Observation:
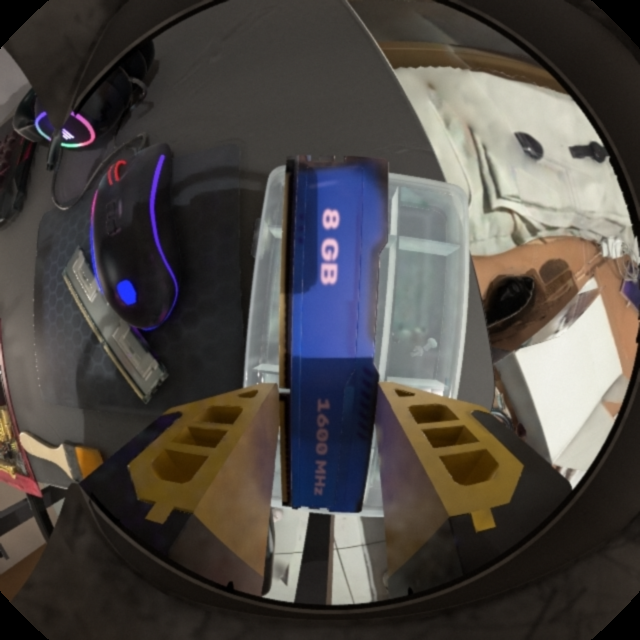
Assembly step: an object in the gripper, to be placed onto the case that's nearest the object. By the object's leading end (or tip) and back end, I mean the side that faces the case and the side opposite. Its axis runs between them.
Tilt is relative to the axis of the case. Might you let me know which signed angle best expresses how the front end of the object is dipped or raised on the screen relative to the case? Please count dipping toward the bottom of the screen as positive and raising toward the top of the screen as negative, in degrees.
-9°
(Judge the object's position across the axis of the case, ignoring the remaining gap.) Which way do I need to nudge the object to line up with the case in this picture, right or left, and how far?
Right, 8.3 mm
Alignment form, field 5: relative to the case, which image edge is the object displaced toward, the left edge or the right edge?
Left edge
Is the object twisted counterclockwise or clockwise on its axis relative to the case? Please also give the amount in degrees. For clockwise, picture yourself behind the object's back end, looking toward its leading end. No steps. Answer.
counterclockwise, 3°
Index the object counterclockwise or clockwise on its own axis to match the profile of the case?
clockwise
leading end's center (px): (336, 356)
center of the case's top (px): (358, 351)
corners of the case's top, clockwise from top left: (269, 163), (468, 185), (429, 517), (239, 501)
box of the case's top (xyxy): [239, 163, 468, 517]
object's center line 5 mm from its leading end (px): (336, 360)
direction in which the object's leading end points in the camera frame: [0.06, -0.14, 0.99]
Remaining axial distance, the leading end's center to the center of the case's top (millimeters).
Can't tell exactly from nearly end-on: about 9 to 21 mm. A look from the side would settle it.
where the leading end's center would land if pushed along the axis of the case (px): (336, 352)
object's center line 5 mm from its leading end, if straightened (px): (336, 358)
